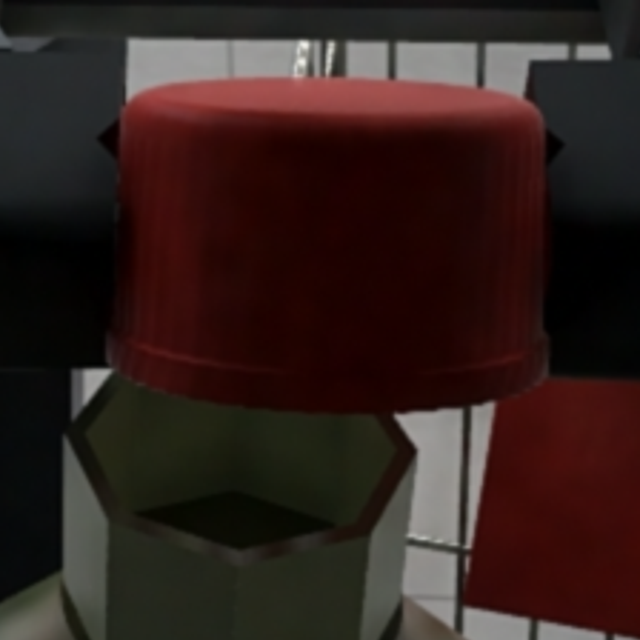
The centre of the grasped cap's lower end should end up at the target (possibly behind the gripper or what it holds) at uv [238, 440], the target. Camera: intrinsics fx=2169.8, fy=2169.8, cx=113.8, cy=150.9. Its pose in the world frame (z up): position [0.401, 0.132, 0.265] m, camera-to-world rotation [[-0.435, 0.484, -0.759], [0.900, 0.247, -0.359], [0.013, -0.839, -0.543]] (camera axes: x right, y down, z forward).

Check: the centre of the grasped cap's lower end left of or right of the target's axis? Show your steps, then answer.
Lower end at (324, 362), target at (238, 440)
Gap along the axis ≈ 7.3 mm
Pushed straight on, it lands at (318, 440)
Its miss has a component of 79.6 px right
Scale that way ≈ 13.87 px/mm
Offset = 79.6 / 13.87 = 5.7 mm
So: right
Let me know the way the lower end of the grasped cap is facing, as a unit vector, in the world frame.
[0.39, 0.19, -0.90]
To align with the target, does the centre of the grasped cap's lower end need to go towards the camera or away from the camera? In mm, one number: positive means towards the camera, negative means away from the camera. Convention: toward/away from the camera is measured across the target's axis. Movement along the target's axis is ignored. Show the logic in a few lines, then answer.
Lower end at (324, 362), target at (238, 440)
Gap along the axis ≈ 7.3 mm
Pushed straight on, it lands at (318, 440)
Its miss has a component of 6.5 px away from the camera
Scale that way ≈ 9.01 px/mm
Offset = 6.5 / 9.01 = 0.7 mm
So: 0.7
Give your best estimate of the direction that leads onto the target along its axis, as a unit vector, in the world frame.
[0.00, 0.00, -1.00]
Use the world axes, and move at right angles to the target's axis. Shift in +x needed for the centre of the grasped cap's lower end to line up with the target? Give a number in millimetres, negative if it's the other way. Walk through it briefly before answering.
Move right ≈ -5.7 mm, along [-0.33, 0.94, 0.00]
Move away from the camera ≈ -0.7 mm, along [-0.94, -0.33, 0.00]
x: -5.7 × -0.33 + -0.7 × -0.94 = 2.5 mm
So: 2.5
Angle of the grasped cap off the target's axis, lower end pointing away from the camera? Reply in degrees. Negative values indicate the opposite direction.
-26
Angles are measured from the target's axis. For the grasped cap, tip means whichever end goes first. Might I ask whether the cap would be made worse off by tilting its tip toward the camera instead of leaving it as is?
Yes
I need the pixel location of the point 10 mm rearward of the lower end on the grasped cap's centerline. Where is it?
(328, 222)
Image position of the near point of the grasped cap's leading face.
(319, 415)
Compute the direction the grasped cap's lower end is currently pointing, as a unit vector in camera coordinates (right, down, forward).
[-0.01, 0.99, 0.13]
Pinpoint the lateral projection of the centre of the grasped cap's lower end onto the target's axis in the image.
(243, 361)
